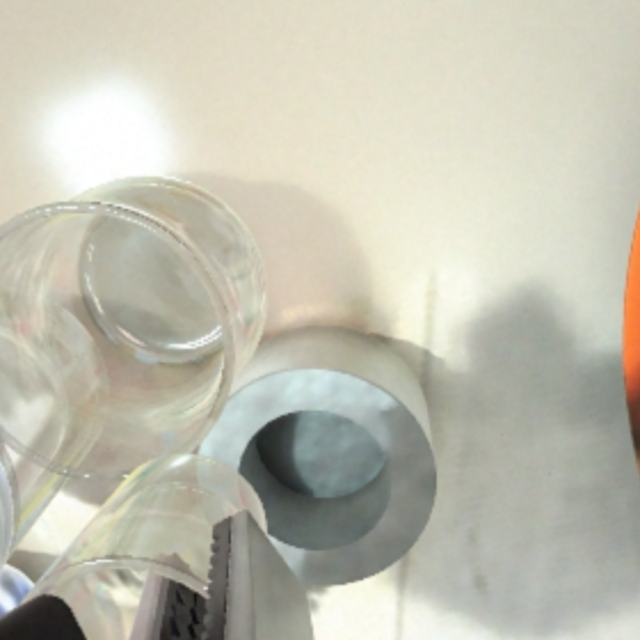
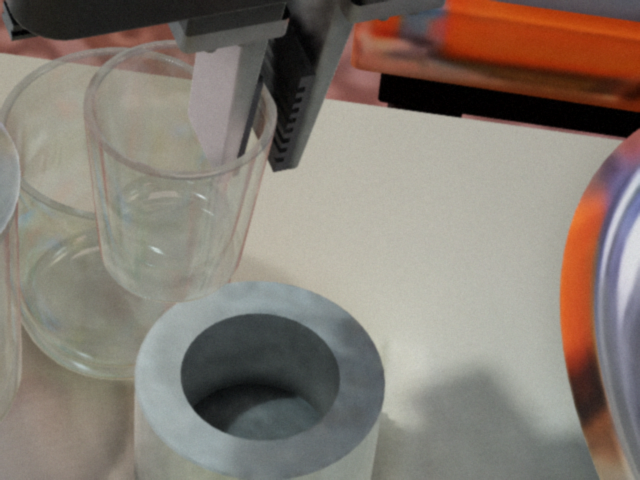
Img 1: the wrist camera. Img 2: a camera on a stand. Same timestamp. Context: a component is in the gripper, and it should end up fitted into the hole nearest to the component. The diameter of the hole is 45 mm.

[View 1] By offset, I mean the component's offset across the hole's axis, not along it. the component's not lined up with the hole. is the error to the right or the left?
to the left
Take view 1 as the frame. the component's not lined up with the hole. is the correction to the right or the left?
to the right
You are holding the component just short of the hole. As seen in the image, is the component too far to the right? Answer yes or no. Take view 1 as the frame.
No
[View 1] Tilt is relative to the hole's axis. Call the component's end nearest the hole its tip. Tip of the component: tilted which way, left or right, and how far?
1.8° to the left
